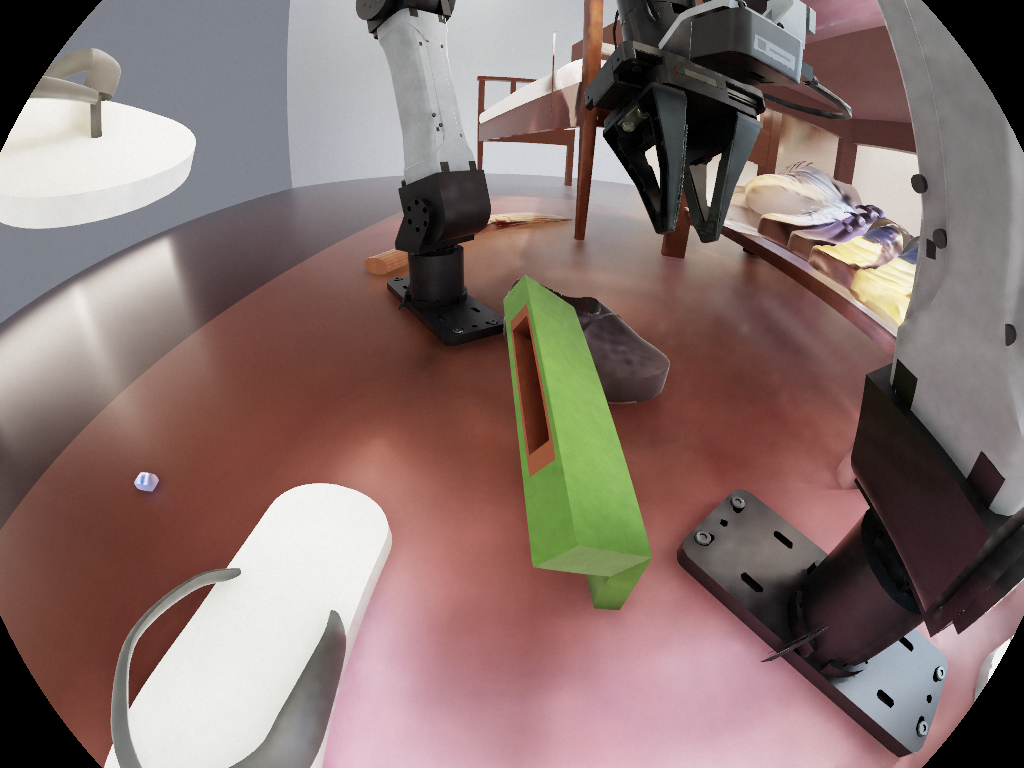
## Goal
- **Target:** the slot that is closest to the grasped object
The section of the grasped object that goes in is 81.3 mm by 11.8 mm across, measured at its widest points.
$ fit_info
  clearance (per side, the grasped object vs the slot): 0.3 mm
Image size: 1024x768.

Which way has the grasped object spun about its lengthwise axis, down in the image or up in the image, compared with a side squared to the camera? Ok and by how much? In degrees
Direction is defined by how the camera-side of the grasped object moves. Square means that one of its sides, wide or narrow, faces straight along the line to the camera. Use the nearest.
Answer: Down, 31°
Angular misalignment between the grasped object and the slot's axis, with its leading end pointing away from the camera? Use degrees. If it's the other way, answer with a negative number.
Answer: -7
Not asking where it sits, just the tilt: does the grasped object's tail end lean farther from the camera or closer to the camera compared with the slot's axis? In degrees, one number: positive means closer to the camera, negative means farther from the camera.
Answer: -7
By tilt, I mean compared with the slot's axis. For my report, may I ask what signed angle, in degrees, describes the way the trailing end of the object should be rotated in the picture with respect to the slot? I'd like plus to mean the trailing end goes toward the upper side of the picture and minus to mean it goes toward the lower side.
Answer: +2°
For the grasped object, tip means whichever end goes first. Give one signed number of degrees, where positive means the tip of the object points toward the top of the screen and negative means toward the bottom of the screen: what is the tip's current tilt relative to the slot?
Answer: 2
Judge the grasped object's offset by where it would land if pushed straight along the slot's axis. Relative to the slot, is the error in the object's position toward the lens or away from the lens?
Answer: Toward the lens
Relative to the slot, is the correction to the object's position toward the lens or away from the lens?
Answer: Away from the lens
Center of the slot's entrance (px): (527, 375)
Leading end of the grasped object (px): (161, 185)
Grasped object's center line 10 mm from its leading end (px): (145, 178)
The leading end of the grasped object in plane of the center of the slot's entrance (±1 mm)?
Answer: No
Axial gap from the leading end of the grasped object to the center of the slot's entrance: 173 mm
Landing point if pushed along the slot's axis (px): (543, 378)
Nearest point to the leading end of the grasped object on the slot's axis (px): (172, 196)
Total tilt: 8°
